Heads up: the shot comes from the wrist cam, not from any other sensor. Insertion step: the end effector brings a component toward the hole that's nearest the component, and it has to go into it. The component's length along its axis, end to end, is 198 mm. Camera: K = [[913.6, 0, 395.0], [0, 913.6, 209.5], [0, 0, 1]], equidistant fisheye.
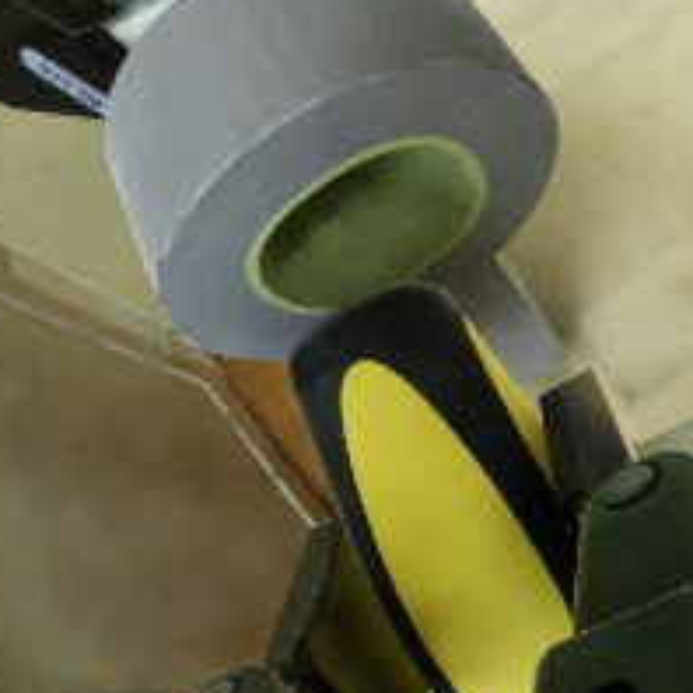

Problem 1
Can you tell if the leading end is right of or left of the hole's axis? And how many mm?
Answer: Left, 6.2 mm

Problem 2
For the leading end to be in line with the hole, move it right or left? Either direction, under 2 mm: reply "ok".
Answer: Right

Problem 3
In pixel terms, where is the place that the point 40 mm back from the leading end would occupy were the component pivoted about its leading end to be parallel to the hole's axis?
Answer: [505, 585]

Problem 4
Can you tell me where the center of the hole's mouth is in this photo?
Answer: [371, 233]

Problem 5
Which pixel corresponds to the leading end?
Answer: [355, 308]

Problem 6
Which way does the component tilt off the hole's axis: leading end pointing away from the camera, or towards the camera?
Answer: Towards

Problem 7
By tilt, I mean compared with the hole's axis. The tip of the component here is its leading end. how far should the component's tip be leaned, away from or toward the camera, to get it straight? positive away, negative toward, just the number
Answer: +16°

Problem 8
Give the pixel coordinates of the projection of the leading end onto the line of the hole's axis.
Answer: [382, 253]

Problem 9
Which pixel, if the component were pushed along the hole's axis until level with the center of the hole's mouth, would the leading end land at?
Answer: [345, 289]

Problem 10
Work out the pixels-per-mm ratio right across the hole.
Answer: 8.2

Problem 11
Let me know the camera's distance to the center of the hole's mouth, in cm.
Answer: 11.1 cm

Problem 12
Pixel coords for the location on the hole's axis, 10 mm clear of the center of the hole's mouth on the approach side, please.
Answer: [408, 297]

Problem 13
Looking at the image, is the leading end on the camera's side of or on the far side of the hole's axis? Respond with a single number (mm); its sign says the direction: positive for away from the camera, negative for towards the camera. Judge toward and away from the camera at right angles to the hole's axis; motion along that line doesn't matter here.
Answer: +9.3

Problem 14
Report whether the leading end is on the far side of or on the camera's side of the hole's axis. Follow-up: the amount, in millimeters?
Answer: Far side, 9.3 mm
